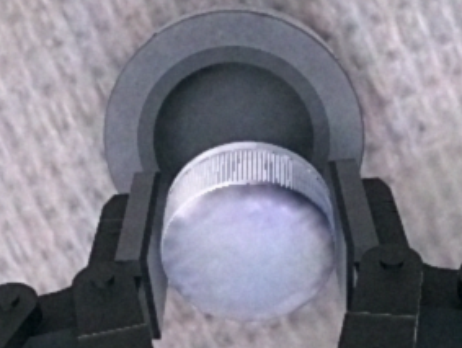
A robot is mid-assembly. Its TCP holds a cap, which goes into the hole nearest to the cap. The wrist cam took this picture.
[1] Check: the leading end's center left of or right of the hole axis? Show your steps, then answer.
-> Leading end at (249, 214), hole at (233, 141)
Gap along the axis ≈ 19.9 mm
Pushed straight in, it lands at (250, 188)
Its miss has a component of 20.3 px right
Scale that way ≈ 3.83 px/mm
Offset = 20.3 / 3.83 = 5.3 mm
So: right
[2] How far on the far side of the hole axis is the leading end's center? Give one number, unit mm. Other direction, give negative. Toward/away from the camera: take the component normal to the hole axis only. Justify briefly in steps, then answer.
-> Leading end at (249, 214), hole at (233, 141)
Gap along the axis ≈ 19.9 mm
Pushed straight in, it lands at (250, 188)
Its miss has a component of 45.0 px away from the camera
Scale that way ≈ 3.66 px/mm
Offset = 45.0 / 3.66 = 12.3 mm
So: +12.3
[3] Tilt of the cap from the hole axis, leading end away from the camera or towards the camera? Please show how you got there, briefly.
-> If it were straight, the cap would be seen about 20° from end-on
It's seen about 33° from end-on
Its rear end leans 33 - 20 = 13° away from the camera, so its leading end points towards the camera
So: towards
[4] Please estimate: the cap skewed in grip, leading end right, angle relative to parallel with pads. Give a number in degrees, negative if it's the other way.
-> +1
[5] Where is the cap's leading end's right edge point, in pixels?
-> (331, 219)
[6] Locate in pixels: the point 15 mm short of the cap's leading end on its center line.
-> (248, 250)
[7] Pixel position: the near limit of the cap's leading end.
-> (255, 141)
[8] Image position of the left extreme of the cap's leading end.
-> (165, 208)
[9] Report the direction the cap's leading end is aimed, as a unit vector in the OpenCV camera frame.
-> [-0.01, -0.37, 0.93]
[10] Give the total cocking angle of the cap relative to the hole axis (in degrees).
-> 13°
